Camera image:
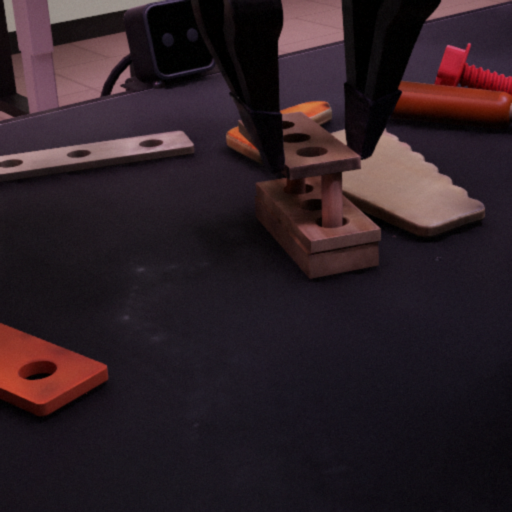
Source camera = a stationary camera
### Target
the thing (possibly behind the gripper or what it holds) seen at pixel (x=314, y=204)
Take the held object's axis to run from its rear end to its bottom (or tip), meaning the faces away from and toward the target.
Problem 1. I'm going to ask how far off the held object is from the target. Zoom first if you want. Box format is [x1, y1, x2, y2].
[200, 40, 450, 290]
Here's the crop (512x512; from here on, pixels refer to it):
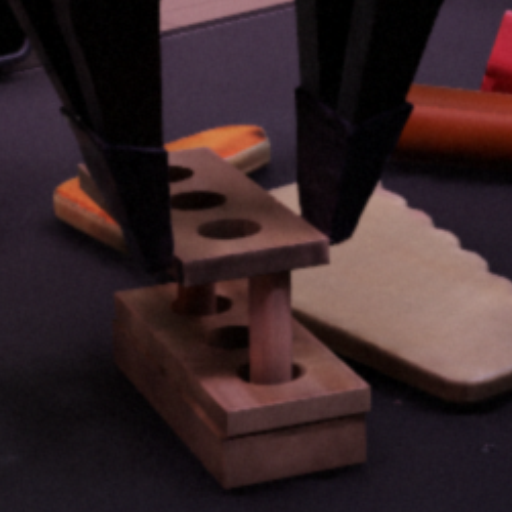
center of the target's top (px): [234, 336]
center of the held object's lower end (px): [196, 224]
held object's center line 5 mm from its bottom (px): [195, 200]
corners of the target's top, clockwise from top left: [111, 291], [242, 270], [373, 385], [225, 412]
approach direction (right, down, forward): [0.05, 0.91, 0.41]
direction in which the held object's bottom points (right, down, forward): [0.06, 0.92, 0.39]
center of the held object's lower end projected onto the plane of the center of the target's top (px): [201, 326]
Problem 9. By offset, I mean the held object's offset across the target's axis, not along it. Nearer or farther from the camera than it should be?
farther
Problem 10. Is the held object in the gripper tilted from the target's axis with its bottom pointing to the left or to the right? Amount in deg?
right, 0.5 deg
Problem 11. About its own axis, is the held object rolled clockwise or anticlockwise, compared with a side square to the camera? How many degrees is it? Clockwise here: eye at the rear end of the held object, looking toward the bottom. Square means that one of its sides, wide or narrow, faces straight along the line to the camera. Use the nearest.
anticlockwise, 17.9 deg
